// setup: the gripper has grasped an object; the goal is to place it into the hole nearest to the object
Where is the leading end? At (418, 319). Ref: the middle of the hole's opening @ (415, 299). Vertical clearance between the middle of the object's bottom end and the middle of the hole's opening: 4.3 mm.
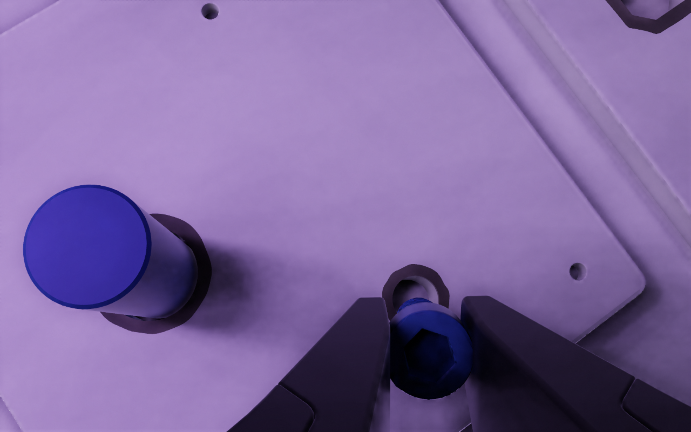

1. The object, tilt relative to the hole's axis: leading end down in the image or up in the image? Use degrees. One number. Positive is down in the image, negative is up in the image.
-10
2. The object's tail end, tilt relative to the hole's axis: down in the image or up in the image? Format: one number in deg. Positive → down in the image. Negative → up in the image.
10
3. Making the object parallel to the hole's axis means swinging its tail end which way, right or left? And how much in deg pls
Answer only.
7° right
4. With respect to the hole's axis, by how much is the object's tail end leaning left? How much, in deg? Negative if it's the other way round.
7
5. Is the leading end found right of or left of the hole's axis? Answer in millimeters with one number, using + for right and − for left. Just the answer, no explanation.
0
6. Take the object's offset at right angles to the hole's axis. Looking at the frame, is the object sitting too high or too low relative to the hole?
Too low
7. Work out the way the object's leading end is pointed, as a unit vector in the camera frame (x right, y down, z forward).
[0.05, -0.01, 1.00]
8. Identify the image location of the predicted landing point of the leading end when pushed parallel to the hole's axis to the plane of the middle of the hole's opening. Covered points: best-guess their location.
(414, 320)
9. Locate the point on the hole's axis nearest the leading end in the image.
(419, 297)
